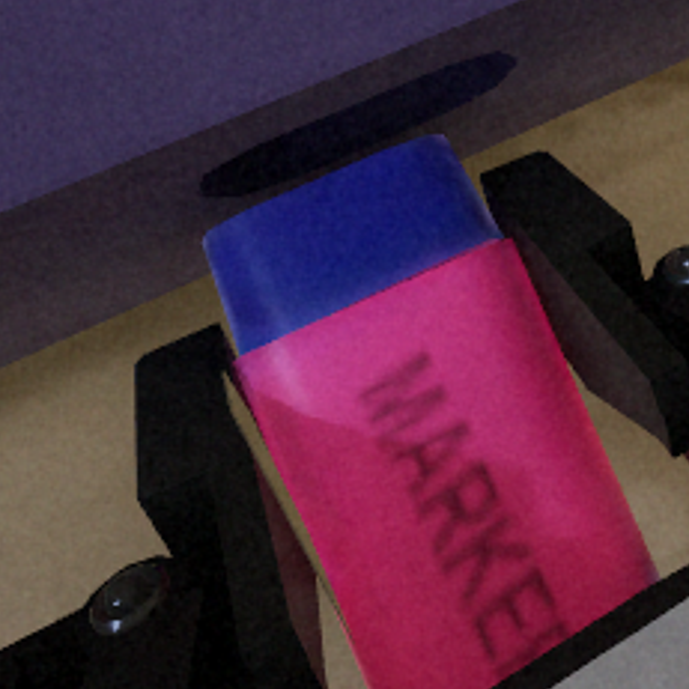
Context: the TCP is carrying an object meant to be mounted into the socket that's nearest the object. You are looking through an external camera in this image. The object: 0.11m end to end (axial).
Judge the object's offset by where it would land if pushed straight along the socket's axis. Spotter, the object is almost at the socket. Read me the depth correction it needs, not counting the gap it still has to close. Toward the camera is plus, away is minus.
+5.9 mm
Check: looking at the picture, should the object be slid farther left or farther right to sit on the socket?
Farther right
